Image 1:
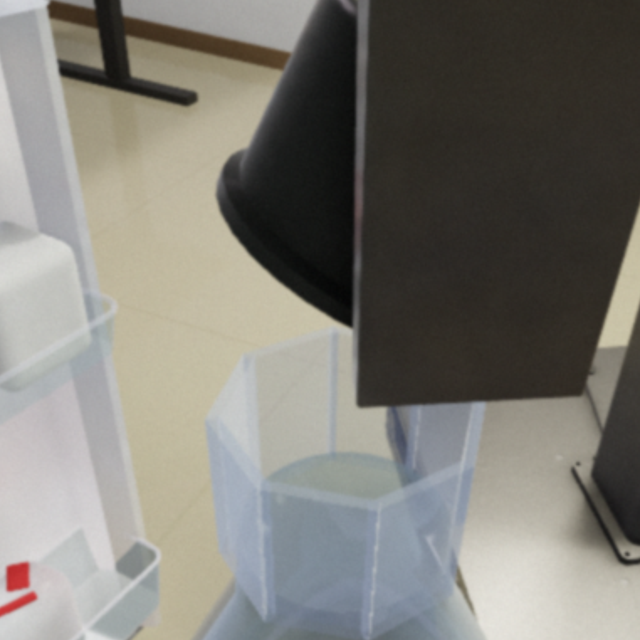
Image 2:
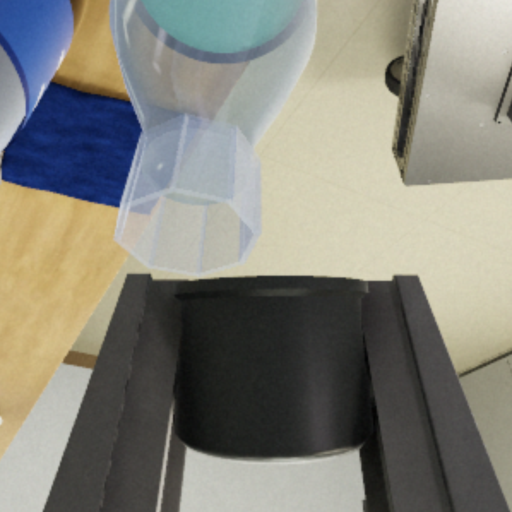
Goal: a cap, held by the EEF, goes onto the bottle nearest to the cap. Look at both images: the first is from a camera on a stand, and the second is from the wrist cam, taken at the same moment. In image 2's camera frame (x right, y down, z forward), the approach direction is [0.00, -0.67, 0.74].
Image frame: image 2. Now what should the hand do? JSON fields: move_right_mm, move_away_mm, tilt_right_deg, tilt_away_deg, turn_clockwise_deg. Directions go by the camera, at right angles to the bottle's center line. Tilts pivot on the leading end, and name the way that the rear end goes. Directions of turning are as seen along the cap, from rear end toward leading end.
{"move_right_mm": -17.6, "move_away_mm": -1.5, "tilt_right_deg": -2, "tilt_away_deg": -25, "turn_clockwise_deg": 0}
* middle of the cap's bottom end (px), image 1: [367, 252]
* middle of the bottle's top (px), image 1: [352, 406]
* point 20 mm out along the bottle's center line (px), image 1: [358, 247]
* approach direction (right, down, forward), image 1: [-0.10, 0.78, 0.62]
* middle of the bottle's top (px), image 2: [186, 237]
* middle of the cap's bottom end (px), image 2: [269, 285]
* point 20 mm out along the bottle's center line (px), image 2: [173, 331]
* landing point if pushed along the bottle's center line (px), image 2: [268, 244]
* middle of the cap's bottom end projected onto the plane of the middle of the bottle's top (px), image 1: [364, 318]

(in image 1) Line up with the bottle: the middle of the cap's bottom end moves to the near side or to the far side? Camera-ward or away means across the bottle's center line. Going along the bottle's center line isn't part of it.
near side
